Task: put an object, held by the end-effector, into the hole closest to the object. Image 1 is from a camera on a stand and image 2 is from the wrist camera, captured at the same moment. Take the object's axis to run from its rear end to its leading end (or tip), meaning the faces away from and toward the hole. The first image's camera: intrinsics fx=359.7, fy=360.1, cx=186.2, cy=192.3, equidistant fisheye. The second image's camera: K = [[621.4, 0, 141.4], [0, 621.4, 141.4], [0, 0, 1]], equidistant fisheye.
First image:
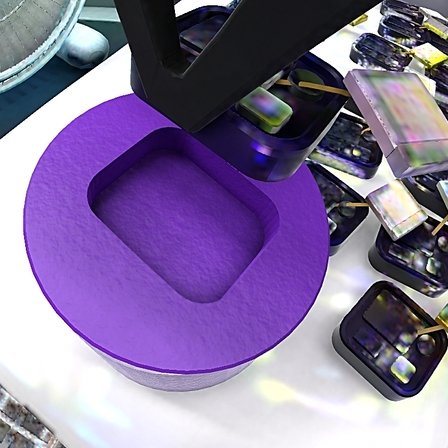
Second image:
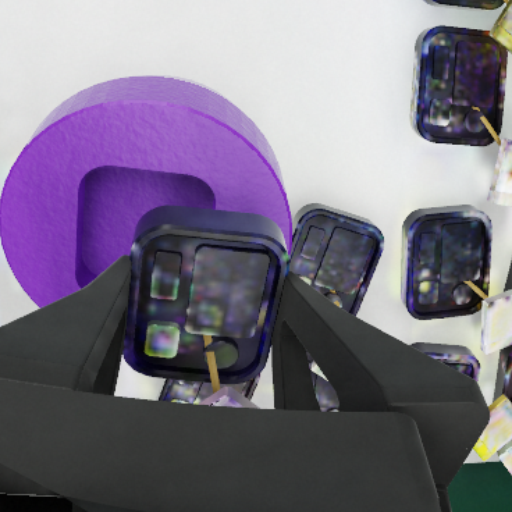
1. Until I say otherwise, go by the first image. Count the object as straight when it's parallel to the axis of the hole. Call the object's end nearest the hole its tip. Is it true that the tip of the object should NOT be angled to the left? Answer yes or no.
no

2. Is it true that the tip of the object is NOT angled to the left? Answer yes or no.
yes

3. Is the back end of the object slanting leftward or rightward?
It slants leftward.

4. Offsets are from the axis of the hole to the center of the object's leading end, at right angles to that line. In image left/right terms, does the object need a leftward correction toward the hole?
Yes

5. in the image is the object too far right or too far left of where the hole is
too far right

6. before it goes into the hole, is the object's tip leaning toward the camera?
yes

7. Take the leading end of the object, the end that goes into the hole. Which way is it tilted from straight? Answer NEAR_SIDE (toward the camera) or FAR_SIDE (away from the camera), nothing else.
NEAR_SIDE

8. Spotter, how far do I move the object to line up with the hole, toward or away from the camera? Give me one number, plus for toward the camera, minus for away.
+19.7 mm

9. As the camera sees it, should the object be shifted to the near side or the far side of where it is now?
the near side
